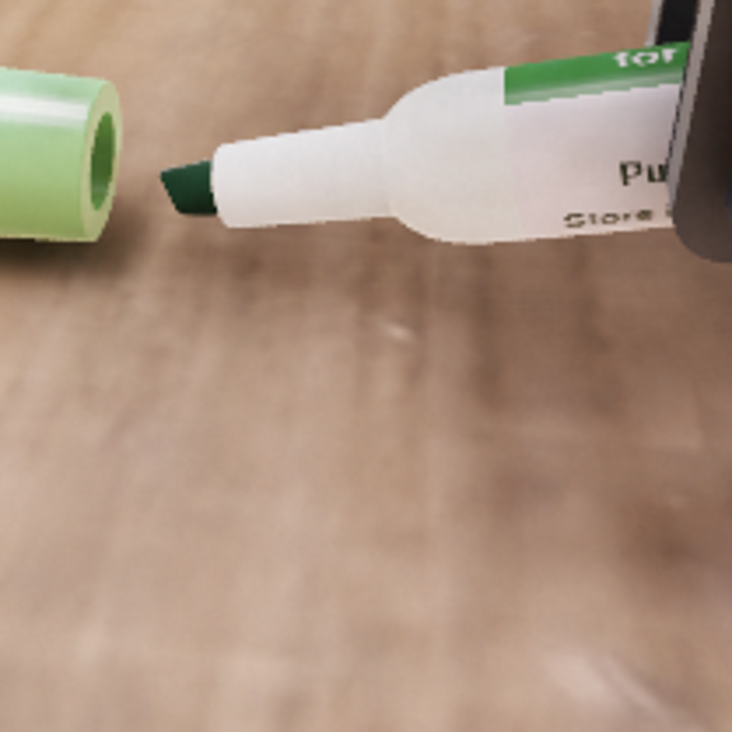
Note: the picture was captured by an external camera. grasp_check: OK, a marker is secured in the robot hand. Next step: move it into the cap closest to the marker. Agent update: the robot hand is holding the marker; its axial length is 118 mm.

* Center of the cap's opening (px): (102, 161)
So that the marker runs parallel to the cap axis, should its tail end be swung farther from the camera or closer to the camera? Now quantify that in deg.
Farther, 8 degrees
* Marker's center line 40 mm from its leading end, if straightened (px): (569, 224)
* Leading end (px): (158, 186)
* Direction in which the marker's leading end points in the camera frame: [-0.98, 0.13, 0.14]
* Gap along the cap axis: 5.6 mm
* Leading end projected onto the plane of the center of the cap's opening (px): (101, 180)
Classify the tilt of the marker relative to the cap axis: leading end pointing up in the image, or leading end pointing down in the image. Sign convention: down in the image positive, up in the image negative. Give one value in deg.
11
